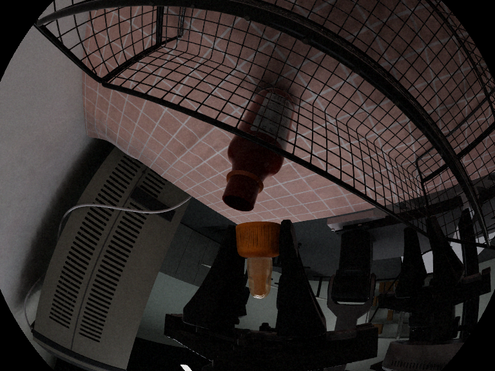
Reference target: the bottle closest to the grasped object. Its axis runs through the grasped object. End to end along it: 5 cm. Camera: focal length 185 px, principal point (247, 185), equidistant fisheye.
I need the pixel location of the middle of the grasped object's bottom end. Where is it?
(259, 226)

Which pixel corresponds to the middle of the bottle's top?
(237, 203)

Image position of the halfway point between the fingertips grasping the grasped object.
(260, 227)

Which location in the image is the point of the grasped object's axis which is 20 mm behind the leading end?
(259, 255)

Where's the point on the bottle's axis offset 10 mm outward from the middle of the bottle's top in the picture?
(233, 215)

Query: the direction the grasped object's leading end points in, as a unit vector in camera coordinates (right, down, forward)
[0.01, -0.90, 0.43]

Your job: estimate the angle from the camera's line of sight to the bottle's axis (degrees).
65

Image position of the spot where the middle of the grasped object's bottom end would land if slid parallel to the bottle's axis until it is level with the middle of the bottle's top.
(263, 211)

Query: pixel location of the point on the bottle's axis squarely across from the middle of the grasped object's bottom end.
(232, 218)

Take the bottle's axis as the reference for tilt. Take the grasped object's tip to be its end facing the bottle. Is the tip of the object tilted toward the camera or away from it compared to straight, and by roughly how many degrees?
Toward the camera, 6°

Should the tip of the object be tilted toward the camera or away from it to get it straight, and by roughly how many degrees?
Away from the camera, 6°

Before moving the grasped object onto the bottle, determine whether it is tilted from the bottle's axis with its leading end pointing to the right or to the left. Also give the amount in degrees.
16 deg left

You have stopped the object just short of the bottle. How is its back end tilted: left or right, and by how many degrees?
Right, 16°
